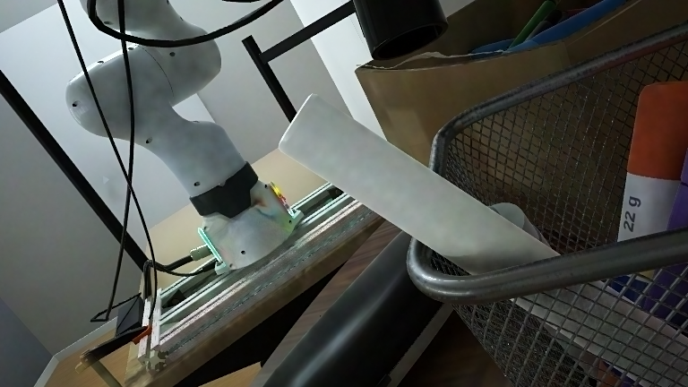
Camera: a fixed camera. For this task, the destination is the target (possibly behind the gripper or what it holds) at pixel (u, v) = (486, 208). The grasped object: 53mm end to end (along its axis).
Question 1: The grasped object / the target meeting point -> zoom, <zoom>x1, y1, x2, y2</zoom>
<zoom>250, 0, 560, 310</zoom>
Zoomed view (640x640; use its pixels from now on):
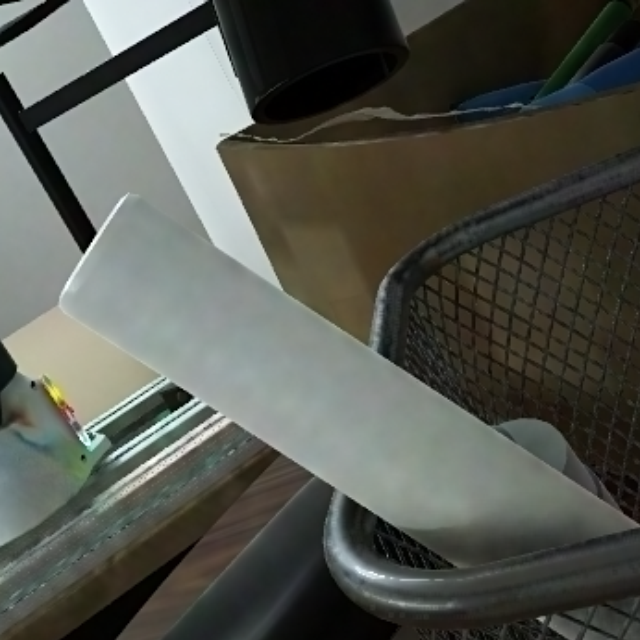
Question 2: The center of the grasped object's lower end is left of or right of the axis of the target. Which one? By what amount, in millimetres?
1.0 mm left
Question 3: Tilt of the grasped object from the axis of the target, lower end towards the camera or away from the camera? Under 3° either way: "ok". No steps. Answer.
Towards
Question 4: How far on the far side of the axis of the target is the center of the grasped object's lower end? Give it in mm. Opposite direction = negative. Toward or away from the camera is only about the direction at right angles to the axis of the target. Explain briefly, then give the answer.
Lower end at (330, 88), target at (489, 429)
Gap along the axis ≈ 45.5 mm
Pushed straight on, it lands at (476, 421)
Its miss has a component of 12.6 px away from the camera
Scale that way ≈ 3.86 px/mm
Offset = 12.6 / 3.86 = 3.3 mm
Answer: 3.3
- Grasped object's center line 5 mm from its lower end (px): (315, 46)
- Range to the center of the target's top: 12.8 cm
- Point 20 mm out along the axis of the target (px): (428, 291)
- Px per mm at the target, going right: 8.4
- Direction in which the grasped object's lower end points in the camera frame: [0.33, 0.94, -0.04]
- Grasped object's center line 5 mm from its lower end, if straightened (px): (311, 45)
